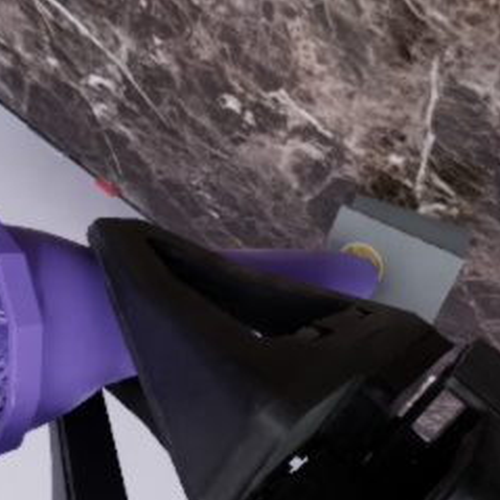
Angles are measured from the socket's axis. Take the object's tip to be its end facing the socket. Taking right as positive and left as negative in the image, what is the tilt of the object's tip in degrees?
12°
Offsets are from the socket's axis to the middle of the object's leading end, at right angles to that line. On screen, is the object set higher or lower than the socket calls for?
lower
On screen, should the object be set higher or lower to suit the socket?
higher
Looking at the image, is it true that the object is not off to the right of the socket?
No
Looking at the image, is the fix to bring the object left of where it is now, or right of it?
The fix is to bring it left.
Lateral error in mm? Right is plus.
2.0 mm
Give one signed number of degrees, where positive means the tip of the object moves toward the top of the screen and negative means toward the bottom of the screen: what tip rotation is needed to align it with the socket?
2
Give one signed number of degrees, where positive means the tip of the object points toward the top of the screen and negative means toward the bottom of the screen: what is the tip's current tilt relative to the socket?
-2
